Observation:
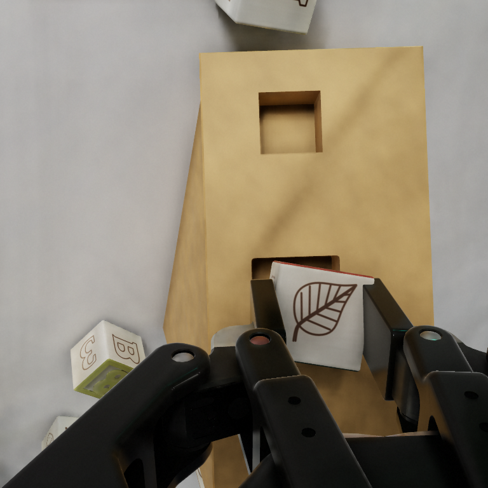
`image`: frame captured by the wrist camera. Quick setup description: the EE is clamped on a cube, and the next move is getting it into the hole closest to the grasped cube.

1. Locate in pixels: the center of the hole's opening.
[296, 300]
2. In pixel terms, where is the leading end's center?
[306, 307]
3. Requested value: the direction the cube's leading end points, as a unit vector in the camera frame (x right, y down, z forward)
[-0.03, 0.01, 1.00]
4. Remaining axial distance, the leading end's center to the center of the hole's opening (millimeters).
Hard to tell when looking along the axis: roughly 0 to 14 mm. A look from the side would settle it.
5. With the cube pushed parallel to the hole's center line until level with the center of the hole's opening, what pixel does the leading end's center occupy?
[304, 305]
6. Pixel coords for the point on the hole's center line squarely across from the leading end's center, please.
[298, 302]
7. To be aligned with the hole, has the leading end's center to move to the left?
Yes
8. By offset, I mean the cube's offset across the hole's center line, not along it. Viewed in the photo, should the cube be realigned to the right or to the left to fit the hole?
Left
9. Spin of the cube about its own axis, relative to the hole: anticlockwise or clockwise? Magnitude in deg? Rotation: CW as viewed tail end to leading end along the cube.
11° clockwise
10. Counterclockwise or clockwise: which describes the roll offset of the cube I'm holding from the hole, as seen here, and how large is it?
Clockwise, 11°.
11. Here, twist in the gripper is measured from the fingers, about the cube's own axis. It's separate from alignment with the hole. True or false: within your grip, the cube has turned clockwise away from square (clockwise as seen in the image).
True
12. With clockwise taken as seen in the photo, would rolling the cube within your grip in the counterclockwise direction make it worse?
No
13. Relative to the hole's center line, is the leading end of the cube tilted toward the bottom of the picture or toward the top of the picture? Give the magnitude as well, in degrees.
0°
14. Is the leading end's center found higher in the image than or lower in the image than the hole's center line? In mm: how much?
1.9 mm lower
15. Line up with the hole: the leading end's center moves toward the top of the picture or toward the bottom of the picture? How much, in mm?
1.9 mm up
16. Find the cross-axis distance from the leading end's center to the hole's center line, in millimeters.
3.4
